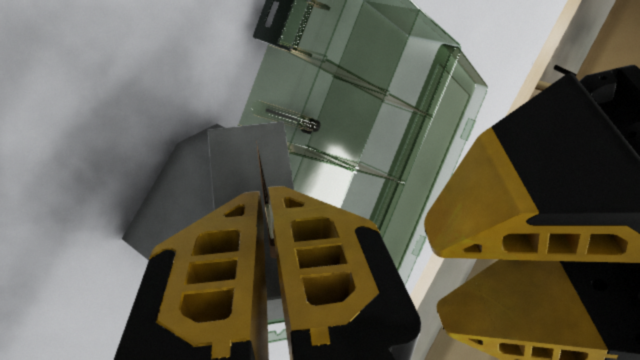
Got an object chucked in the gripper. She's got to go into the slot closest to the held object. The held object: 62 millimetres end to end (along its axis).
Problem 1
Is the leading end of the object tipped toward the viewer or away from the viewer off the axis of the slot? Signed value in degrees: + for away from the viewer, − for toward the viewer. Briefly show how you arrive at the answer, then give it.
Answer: If it were straight, the object would be seen about 27° from end-on
It's seen about 13° from end-on
Its back end leans 27 - 13 = 14° toward the viewer, so its leading end points away from the viewer
So: 14
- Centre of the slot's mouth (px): [267, 194]
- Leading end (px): [265, 185]
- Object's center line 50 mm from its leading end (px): [259, 142]
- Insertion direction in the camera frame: [-0.04, 0.46, 0.89]
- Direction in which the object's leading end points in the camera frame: [-0.07, 0.24, 0.97]
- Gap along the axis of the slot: 8.0 mm
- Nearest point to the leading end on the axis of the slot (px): [266, 184]
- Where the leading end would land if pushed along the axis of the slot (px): [266, 194]
